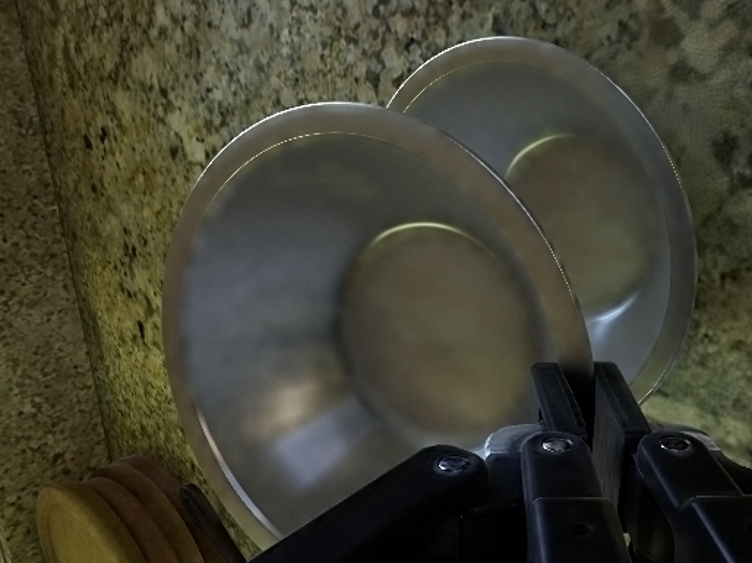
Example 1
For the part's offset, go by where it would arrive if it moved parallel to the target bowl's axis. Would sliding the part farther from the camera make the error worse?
Yes

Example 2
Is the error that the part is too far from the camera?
Yes

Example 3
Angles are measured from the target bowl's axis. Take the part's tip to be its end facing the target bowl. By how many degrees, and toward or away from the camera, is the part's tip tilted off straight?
13 degrees, away from the camera.

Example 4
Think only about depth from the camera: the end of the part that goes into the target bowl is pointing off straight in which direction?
Away from the camera

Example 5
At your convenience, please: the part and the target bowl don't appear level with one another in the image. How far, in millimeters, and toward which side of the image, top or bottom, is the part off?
Toward the bottom, 17.4 mm

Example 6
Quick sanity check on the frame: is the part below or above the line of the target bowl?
Below

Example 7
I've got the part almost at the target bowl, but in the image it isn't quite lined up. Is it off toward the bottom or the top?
bottom
